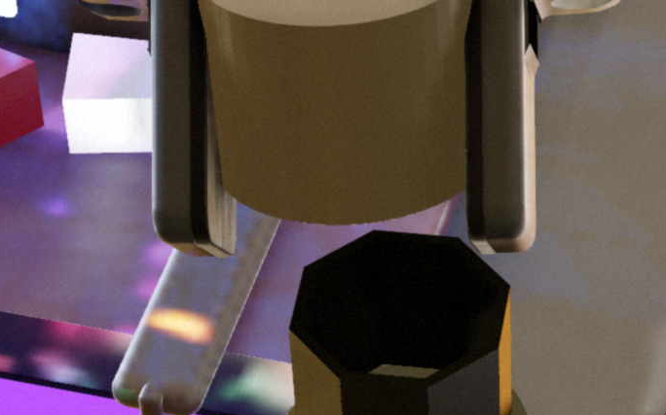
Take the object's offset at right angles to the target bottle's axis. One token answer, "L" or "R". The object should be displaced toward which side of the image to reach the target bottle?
R
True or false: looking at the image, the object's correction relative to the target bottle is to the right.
True
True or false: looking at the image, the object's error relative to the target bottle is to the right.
False
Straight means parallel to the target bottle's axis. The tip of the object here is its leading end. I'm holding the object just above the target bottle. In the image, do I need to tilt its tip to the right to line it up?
No
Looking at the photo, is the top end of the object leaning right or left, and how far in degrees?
Left, 2°
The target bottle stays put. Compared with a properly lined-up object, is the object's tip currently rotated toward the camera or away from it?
The tip is rotated 14° toward the camera.
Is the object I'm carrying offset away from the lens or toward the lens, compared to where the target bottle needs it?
It's offset away from the lens.
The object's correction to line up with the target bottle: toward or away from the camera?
Toward
